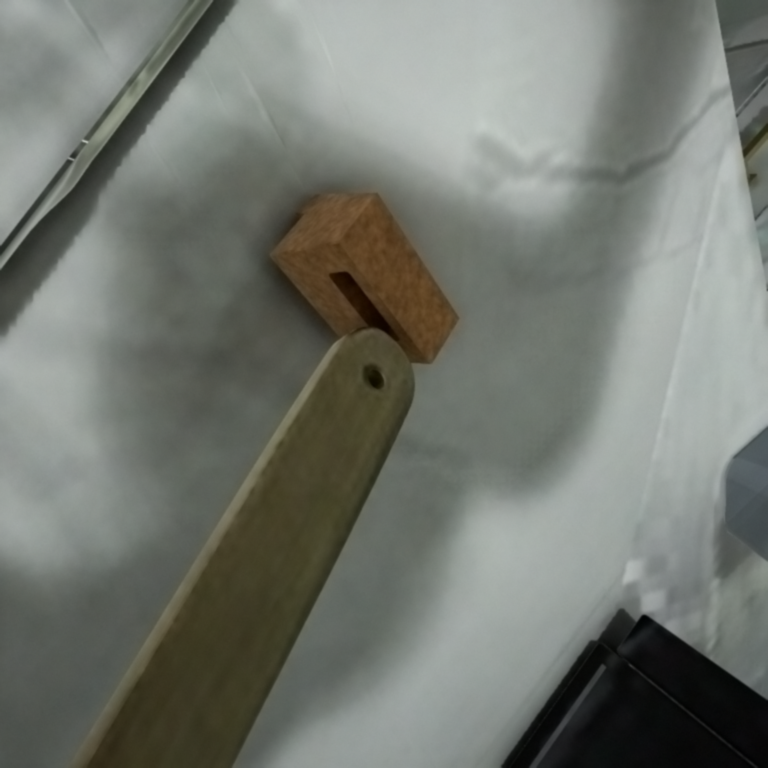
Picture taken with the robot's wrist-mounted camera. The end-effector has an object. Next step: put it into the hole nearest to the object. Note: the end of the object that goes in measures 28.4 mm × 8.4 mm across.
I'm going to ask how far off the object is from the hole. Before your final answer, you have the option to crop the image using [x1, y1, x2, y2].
[230, 180, 650, 600]
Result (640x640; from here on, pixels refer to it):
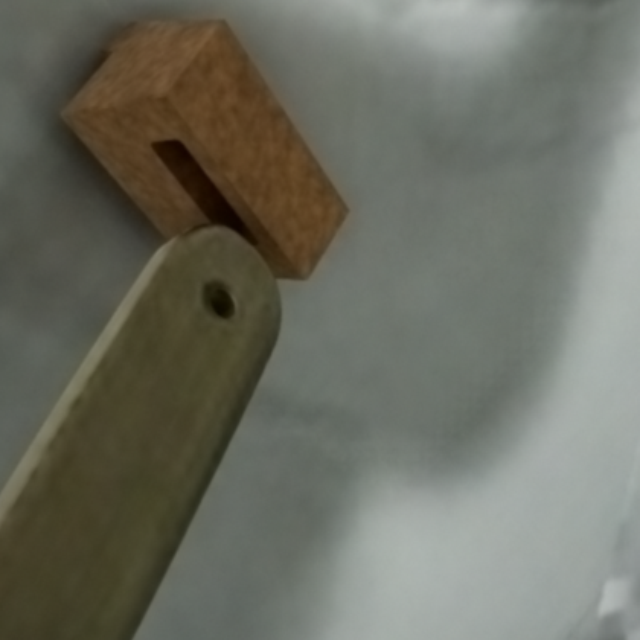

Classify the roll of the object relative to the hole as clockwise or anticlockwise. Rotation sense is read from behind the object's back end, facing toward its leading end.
Anticlockwise

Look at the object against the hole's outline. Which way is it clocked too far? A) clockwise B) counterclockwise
B

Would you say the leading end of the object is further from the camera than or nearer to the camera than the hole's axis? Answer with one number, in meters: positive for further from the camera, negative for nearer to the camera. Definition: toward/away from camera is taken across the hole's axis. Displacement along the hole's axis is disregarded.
0.0014

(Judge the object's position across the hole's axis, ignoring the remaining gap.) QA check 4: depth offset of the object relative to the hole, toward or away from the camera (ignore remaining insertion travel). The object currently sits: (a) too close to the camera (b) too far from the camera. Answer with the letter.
b

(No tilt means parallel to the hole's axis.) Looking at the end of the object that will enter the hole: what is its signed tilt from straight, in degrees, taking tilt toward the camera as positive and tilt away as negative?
-20°

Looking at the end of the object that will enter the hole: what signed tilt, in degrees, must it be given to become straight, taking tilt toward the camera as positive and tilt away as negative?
20°

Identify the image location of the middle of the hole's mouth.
[205, 195]

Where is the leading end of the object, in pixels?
[241, 253]

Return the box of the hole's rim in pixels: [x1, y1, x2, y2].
[147, 138, 261, 245]

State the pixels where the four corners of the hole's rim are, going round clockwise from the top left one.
[147, 142], [179, 138], [261, 245], [229, 245]

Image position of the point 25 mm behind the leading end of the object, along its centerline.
[195, 335]

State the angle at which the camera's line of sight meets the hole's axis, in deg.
61

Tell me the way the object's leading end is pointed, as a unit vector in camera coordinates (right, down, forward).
[0.34, -0.65, 0.68]

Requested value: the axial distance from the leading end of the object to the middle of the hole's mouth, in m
0.0055

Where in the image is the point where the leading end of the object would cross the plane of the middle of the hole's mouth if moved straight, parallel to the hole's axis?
[254, 233]

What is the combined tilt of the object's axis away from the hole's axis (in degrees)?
20
